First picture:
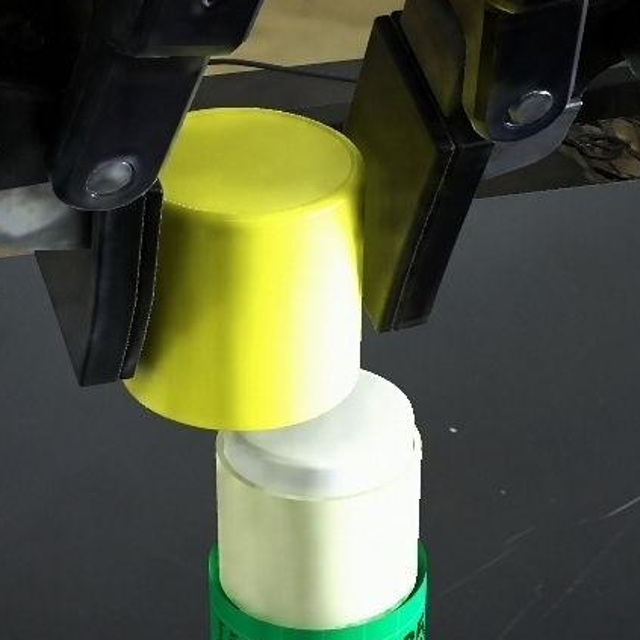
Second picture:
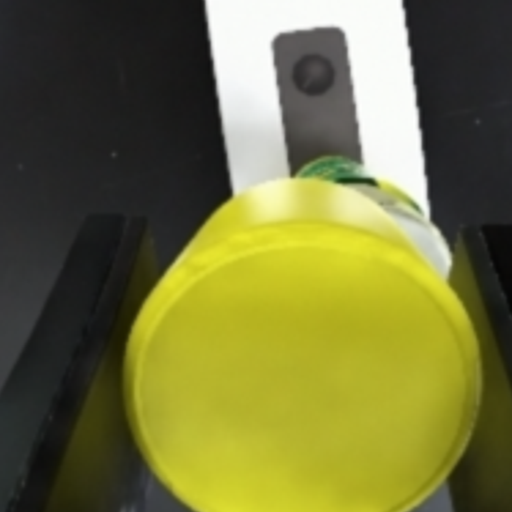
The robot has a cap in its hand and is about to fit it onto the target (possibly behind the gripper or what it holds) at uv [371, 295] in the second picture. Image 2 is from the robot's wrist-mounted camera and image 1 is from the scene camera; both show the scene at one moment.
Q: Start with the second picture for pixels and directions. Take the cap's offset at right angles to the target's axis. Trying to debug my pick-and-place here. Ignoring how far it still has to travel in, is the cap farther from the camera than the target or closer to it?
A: Closer

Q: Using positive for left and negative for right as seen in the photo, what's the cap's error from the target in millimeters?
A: +9.4 mm

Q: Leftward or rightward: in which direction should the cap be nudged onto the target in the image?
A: Rightward

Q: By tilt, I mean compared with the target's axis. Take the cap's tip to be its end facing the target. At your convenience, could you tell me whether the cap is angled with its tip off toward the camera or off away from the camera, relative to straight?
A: Toward

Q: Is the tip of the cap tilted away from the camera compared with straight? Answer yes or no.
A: no

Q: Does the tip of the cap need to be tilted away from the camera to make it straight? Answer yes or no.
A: yes
